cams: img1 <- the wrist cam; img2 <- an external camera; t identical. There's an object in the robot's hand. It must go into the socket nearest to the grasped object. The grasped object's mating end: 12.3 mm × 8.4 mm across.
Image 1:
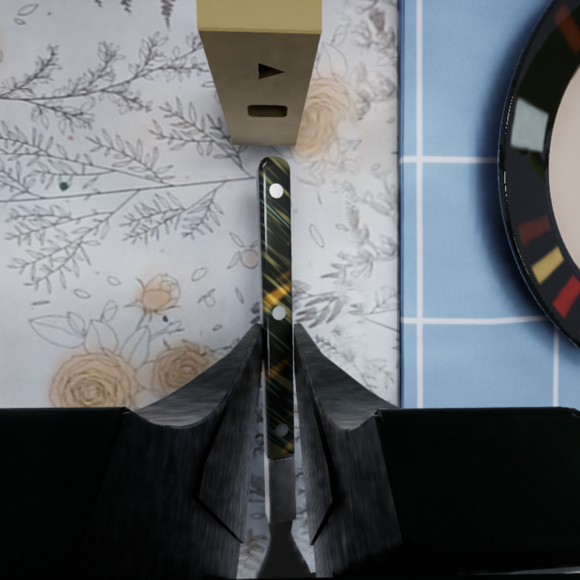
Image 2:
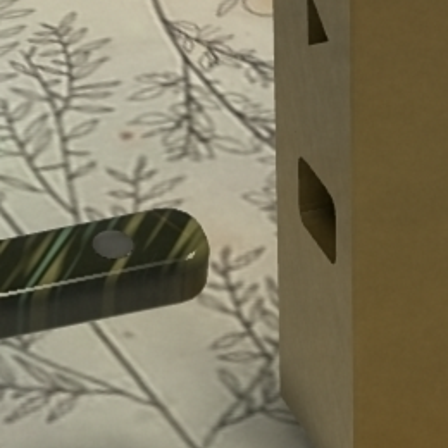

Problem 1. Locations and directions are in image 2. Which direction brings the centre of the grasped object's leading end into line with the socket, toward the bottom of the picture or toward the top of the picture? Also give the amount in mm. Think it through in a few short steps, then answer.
Leading end at (203, 248), socket at (317, 209)
Gap along the axis ≈ 16.8 mm
Pushed straight in, it lands at (321, 225)
Its miss has a component of 16.6 px toward the bottom of the picture
Scale that way ≈ 7.36 px/mm
Offset = 16.6 / 7.36 = 2.3 mm
Answer: Up, 2.3 mm
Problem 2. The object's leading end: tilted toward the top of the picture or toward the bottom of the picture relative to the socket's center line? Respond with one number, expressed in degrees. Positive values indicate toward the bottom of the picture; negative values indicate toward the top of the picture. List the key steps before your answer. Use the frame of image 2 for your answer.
Leading end at (203, 248)
20 mm back along its center line: (61, 277)
If it were straight, that would be at (60, 276)
The difference has a component of 0.8 px toward the bottom of the picture
At about 7.54 px/mm, that's 0.8 / 7.54 = 0.1 mm
Its tail end leans asin(0.1 / 20) = 0° that way
Answer: 0
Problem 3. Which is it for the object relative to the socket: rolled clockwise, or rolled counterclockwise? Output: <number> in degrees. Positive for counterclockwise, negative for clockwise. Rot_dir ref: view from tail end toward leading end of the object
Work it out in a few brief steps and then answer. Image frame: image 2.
Across its leading end, its midline runs from (192, 225) to (215, 272)
Matched to the socket, that would run from (192, 232) to (215, 265)
So it's rolled about 14° clockwise
Answer: -14
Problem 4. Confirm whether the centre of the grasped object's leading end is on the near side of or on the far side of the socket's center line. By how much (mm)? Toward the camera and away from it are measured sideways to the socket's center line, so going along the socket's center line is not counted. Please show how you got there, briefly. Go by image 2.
Image 2: leading end at (203, 248), socket at (317, 209)
Image 1: leading end at (272, 158), socket at (267, 111)
Let g be the gap along the axis, d the offset away from image 2's camera, and s the offset downward in image 2
s ≈ 2.3 mm
In image 2 it looks 15.9 mm out along the axis: 0.96 g + 0.29 d = 15.9
In image 1 it looks 1.7 mm across the axis (right is positive): -0.85 d + 0.52 s = 1.7
Solving: g = 16.7 mm, d = -0.6 mm
Answer: Near side, 0.6 mm
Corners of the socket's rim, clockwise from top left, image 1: (246, 104), (288, 105), (286, 117), (248, 116)
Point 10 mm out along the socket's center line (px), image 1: (267, 138)
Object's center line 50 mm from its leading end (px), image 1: (275, 288)
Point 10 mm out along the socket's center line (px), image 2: (247, 223)
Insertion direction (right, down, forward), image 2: [0.91, -0.18, 0.37]
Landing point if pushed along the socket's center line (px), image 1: (272, 113)
